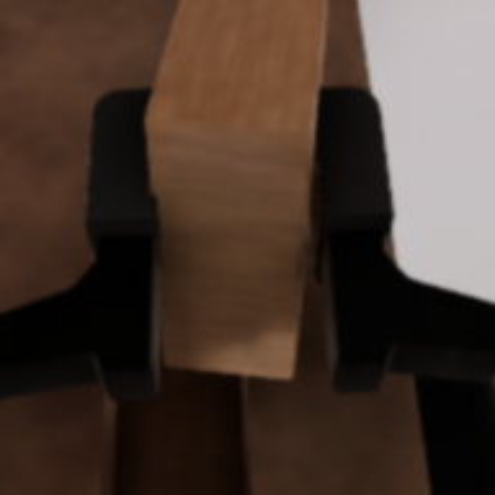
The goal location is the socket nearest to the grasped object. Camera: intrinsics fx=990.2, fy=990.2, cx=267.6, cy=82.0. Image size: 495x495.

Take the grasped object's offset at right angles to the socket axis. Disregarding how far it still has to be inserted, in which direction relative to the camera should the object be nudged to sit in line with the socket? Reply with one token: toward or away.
toward
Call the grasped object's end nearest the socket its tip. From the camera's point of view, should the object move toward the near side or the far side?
Toward the near side.
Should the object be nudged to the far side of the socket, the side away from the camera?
No
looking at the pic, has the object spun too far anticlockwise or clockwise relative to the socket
clockwise
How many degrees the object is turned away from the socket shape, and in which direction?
10° clockwise
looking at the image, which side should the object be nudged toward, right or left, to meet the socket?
left
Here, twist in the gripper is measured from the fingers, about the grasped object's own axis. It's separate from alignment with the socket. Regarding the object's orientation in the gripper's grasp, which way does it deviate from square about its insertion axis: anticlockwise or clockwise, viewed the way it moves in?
Clockwise
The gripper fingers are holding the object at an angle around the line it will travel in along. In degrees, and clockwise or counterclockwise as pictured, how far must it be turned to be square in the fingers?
9 degrees, counterclockwise
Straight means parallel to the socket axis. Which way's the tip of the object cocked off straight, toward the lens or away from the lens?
Toward
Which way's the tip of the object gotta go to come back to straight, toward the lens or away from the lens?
Away
